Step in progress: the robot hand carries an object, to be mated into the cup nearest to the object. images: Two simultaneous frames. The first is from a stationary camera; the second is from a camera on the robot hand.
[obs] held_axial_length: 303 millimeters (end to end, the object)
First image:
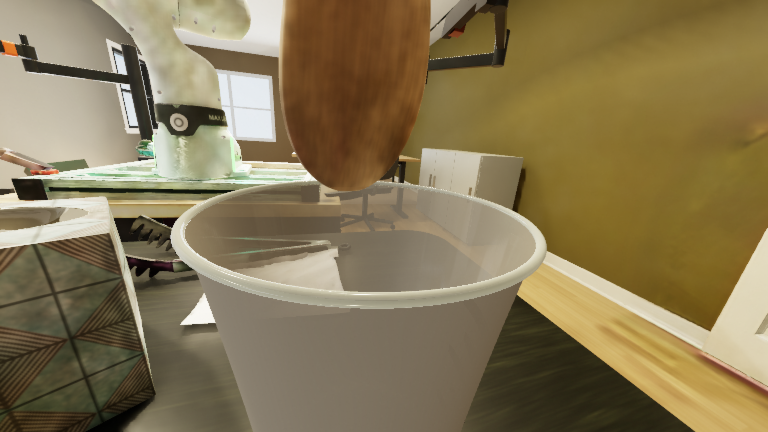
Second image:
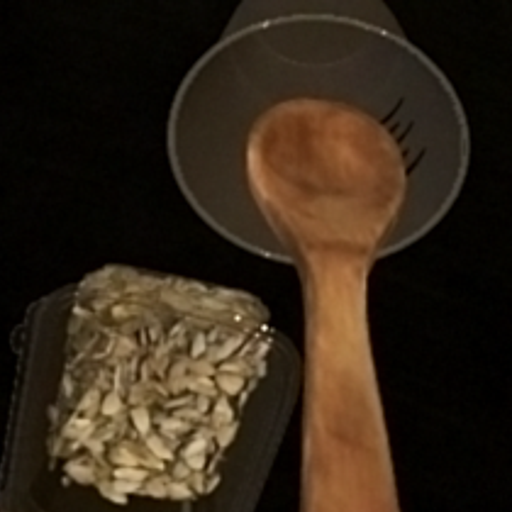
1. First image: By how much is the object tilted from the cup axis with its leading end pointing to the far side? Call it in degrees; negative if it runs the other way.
2
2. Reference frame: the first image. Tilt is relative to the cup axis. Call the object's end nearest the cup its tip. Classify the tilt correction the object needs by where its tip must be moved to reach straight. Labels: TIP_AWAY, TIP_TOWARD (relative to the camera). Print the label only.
TIP_TOWARD
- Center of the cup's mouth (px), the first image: (370, 205)
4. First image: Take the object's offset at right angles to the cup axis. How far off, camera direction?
13.8 mm too far from the camera.
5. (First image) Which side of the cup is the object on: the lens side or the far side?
the far side
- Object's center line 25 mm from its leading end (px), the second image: (323, 138)
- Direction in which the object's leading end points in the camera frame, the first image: [-0.12, 0.94, 0.33]
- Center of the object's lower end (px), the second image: (320, 107)
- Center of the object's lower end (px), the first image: (346, 190)
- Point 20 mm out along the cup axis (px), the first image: (373, 140)
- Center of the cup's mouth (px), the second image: (318, 147)
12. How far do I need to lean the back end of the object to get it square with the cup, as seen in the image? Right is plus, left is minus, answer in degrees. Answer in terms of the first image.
-3°
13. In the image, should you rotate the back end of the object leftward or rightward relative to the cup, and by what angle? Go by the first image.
Leftward, 3°
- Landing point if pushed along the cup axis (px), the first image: (346, 194)
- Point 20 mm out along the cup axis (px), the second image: (319, 170)
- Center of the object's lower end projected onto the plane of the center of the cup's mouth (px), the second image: (320, 105)
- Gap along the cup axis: 1.7 mm
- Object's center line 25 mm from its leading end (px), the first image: (351, 118)
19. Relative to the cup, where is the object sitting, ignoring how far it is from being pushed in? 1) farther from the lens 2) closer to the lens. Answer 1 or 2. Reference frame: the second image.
2
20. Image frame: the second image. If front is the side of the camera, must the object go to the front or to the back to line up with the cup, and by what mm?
To the back, 16.1 mm.
